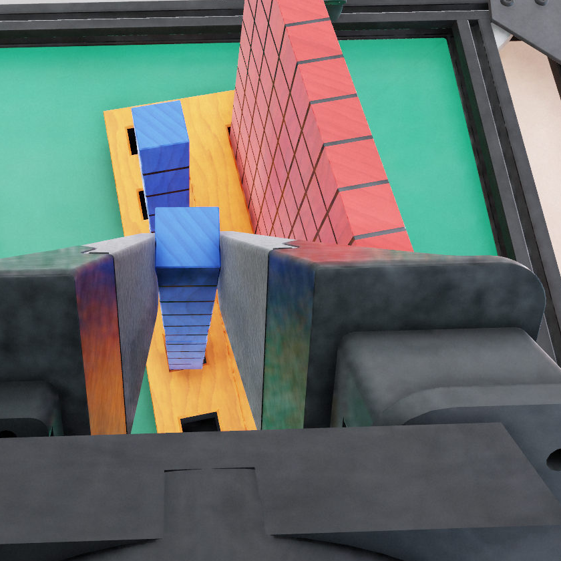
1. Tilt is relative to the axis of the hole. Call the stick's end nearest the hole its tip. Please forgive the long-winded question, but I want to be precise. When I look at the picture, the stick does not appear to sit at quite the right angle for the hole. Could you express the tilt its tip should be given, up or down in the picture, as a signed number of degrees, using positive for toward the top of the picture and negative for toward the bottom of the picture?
-2°
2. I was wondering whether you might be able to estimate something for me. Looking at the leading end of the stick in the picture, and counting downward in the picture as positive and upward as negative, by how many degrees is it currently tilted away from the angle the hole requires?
-2°
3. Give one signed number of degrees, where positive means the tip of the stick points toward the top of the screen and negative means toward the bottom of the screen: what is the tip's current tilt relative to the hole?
2
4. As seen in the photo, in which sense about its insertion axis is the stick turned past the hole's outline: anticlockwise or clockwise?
clockwise
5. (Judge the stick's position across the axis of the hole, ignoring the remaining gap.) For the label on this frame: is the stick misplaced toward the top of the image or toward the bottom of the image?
Bottom
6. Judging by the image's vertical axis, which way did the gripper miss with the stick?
Down
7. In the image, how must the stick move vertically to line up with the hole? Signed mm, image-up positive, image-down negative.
+2.1 mm
